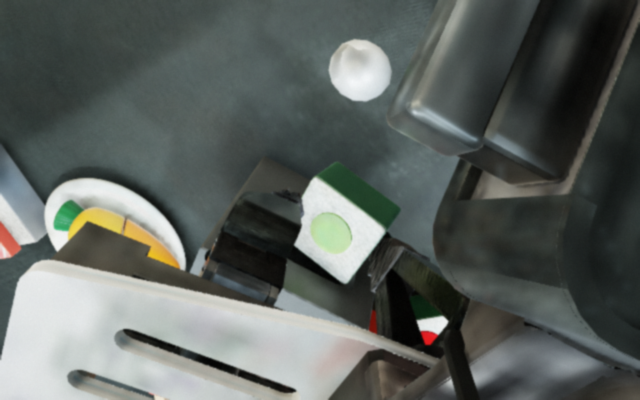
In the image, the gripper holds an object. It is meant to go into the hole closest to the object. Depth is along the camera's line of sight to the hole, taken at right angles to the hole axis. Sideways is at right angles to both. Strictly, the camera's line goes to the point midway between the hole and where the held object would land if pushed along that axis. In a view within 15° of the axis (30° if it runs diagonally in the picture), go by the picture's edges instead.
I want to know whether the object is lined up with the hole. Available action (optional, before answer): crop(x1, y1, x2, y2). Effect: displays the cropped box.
crop(250, 190, 390, 330)
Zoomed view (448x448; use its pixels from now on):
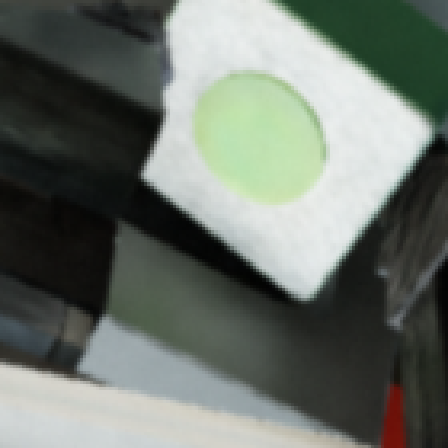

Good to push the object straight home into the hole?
Not yet. Roll the object 16° counterclockwise, as seen from its rear end. Then slide it straight in.

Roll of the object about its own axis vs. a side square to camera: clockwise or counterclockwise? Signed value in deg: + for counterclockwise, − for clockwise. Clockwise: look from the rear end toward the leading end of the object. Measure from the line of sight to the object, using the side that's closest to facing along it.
-6

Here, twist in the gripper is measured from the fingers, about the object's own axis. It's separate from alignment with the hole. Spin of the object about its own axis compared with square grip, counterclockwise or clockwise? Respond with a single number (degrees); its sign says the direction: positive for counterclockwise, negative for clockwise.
-23
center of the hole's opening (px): (220, 205)
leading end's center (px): (231, 190)
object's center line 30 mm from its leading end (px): (327, 45)
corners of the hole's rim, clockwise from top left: (123, 92), (352, 212), (326, 327), (73, 197)
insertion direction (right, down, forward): [-0.42, 0.71, 0.56]
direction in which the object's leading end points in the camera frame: [-0.43, 0.72, 0.55]
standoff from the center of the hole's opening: 4 mm
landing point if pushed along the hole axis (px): (221, 205)
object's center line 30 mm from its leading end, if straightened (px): (325, 46)
